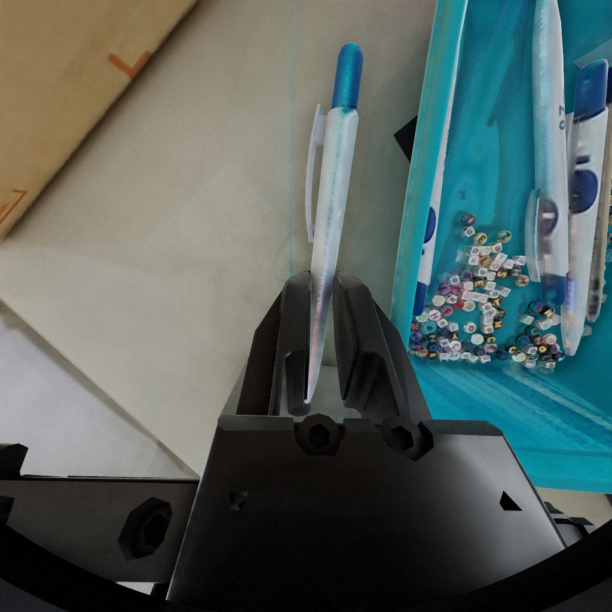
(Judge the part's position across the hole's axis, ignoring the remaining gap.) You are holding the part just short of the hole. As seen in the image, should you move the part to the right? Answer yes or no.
No

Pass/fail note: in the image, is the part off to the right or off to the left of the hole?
Off to the right

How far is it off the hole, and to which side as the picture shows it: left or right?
4.3 mm to the right

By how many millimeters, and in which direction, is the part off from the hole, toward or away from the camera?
3.9 mm toward the camera

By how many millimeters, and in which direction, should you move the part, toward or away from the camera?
3.9 mm away from the camera

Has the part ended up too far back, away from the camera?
No
